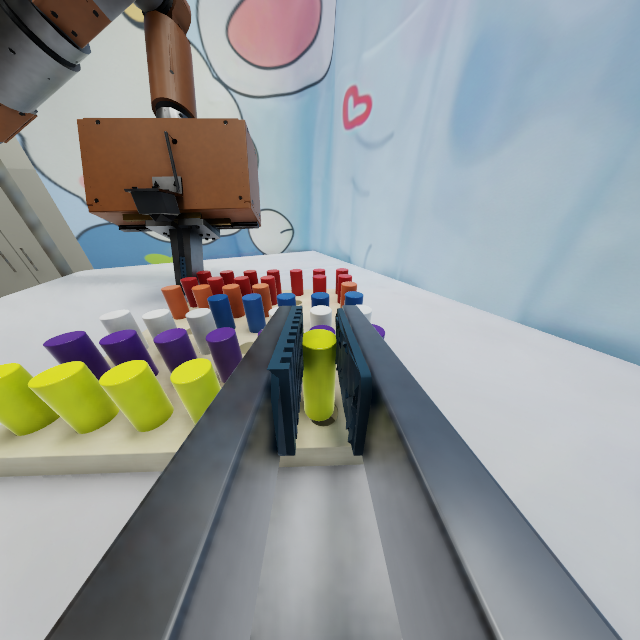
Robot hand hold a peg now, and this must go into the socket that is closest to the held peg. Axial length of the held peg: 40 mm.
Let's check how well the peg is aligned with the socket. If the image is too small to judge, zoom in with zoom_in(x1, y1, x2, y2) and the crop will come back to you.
zoom_in(240, 270, 400, 430)
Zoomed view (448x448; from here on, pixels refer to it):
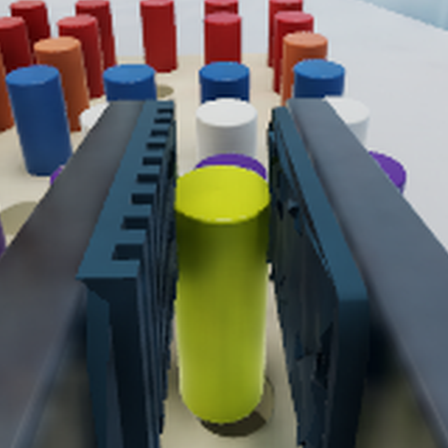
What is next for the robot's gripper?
Shift the peg 2 mm right and 2 mm closer to the camera. Then guide it straight in.
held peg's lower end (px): (221, 386)
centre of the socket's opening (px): (233, 396)
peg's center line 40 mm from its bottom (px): (220, 191)
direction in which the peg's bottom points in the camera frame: [0.00, 0.89, 0.46]
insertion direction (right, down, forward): [0.01, 0.88, 0.48]
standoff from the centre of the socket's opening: 0 mm
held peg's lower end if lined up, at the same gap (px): (233, 395)
